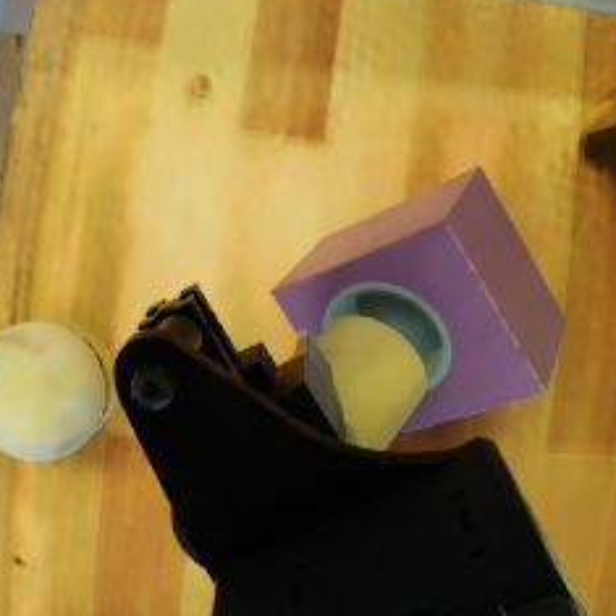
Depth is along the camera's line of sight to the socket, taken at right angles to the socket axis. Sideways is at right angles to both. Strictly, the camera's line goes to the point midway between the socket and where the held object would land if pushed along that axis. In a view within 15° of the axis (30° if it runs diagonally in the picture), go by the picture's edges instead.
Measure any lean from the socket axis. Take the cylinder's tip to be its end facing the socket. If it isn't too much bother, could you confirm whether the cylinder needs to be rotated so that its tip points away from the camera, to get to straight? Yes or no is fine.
Yes
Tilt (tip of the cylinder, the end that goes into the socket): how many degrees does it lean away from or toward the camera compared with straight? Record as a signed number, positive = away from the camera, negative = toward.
-8.5°
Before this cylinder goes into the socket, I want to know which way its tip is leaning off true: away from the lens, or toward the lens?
Toward the lens
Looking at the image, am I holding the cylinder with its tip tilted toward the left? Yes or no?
No
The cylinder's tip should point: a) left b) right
a
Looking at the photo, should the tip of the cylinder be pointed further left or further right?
It should be pointed further left.
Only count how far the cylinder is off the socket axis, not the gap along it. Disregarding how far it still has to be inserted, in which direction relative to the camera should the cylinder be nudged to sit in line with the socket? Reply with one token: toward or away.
toward
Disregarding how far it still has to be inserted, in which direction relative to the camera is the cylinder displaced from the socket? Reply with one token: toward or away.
away
